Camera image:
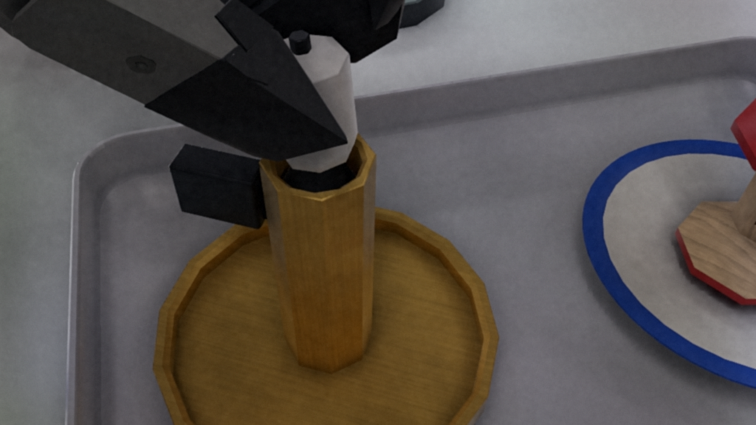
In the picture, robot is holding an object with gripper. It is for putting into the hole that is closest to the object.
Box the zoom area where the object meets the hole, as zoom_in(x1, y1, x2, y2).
zoom_in(200, 0, 490, 290)
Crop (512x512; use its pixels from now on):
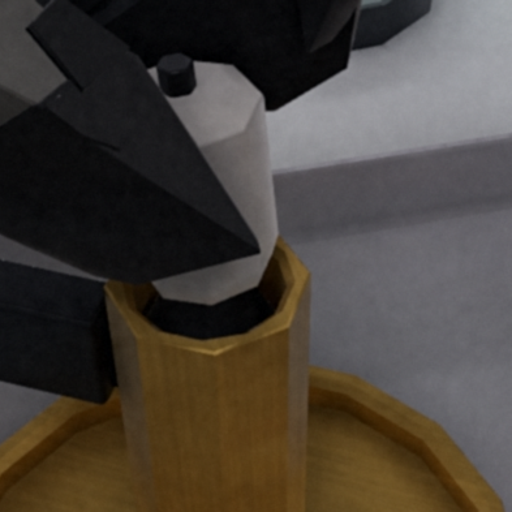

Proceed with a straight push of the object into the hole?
Not yet. Swing the object's top 5° to the right, pivoting on its leading end. Then push it straight in.

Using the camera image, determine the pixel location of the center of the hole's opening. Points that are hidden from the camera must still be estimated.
[208, 278]

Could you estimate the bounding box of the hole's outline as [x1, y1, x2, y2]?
[129, 226, 288, 336]

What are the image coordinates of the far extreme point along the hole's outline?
[205, 225]

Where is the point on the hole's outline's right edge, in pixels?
[289, 274]

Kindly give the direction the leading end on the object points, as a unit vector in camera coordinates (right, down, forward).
[0.06, 0.69, 0.72]

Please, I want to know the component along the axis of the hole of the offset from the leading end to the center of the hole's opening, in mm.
3 mm

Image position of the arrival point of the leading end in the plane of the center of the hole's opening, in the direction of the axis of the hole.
[208, 280]

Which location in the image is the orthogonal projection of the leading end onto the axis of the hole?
[207, 260]
